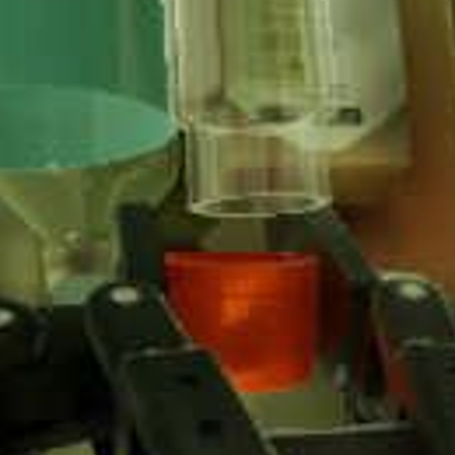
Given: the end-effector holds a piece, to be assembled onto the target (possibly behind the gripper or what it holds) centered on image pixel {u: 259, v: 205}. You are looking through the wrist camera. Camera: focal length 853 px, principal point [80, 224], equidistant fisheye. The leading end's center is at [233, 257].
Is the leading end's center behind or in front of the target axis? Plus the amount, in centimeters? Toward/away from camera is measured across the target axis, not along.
Unclear from this view: probably between 0.9 cm in front and 0.8 cm behind. A closer look or another angle would help.
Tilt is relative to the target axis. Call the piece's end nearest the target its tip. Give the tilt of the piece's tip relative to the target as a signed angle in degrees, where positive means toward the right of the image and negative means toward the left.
+3°
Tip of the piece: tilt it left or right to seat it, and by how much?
Left by 3°
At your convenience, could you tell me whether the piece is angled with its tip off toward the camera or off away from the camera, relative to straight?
Toward
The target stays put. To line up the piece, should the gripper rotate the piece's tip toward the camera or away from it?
Rotate the tip 10° away from the camera.
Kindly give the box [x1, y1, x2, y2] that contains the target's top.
[188, 193, 329, 216]
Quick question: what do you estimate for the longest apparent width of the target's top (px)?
141 px
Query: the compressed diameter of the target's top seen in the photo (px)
22 px
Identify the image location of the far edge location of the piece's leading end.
[235, 251]
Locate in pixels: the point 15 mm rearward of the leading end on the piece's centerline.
[232, 336]
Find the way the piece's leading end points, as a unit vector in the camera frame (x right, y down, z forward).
[0.00, -1.00, -0.04]
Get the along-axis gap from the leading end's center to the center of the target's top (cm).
0.9 cm
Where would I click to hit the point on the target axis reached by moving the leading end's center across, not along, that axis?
[262, 252]
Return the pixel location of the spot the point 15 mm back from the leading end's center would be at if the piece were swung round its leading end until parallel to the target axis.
[236, 337]
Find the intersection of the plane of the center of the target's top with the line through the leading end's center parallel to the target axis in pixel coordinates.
[231, 211]
